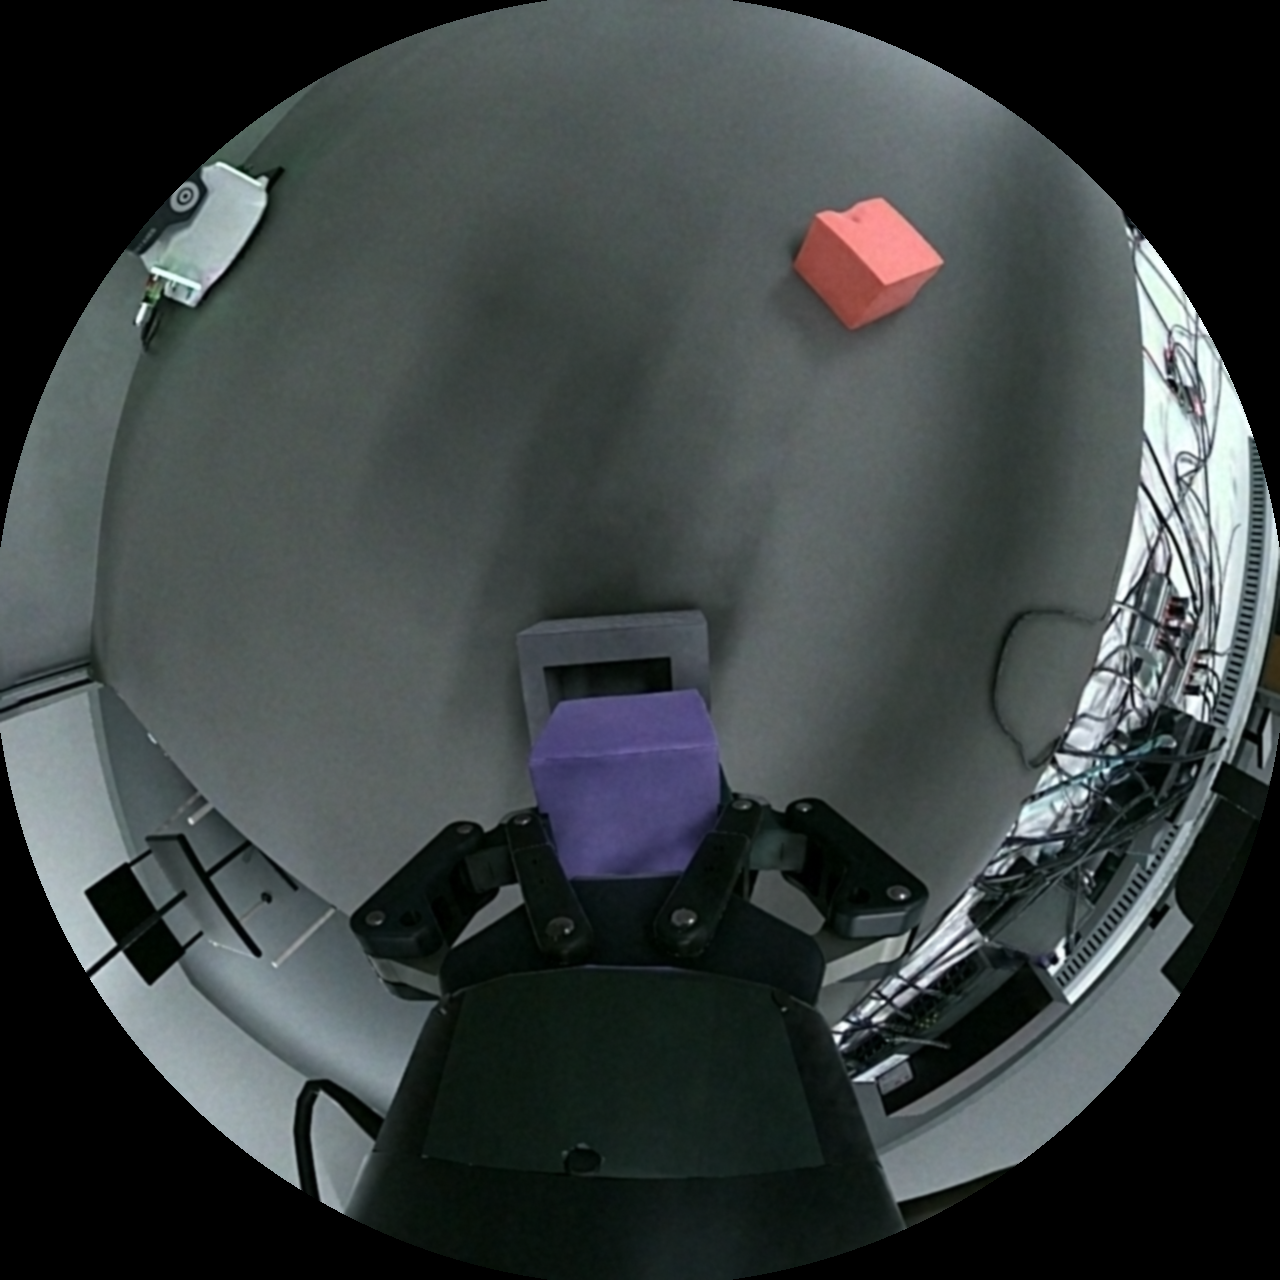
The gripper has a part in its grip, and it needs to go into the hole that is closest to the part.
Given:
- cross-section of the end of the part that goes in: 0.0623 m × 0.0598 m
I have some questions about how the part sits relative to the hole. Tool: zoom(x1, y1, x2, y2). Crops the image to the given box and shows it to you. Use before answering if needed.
zoom(480, 590, 790, 900)
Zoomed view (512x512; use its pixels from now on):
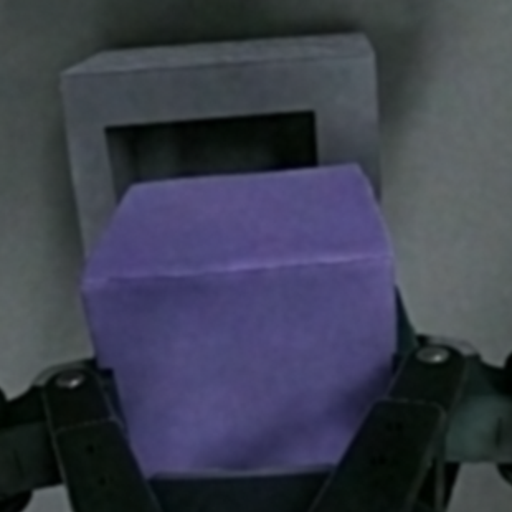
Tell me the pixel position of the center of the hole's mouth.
x=218, y=215
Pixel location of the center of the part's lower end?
x=252, y=269
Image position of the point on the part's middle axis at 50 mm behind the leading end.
x=252, y=368
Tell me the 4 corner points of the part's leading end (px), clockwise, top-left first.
x=130, y=179, x=356, y=162, x=363, y=347, x=158, y=361
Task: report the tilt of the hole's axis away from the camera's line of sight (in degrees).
22 deg
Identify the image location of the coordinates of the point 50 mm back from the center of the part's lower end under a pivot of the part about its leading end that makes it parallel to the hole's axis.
x=233, y=365
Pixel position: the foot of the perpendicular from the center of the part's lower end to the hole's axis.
x=208, y=243
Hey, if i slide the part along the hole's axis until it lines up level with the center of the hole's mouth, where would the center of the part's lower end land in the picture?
x=258, y=238
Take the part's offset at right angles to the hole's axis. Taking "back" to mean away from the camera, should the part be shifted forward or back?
forward
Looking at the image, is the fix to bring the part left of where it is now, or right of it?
The fix is to bring it left.
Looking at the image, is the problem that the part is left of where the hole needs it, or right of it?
It's right of it.
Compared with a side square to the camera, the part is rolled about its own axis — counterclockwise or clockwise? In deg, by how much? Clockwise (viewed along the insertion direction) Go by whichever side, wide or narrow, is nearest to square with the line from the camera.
Counterclockwise, 5 deg
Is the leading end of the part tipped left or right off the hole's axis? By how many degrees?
Left, 5 deg
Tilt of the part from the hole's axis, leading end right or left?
Left
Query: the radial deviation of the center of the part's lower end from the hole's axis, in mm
14 mm
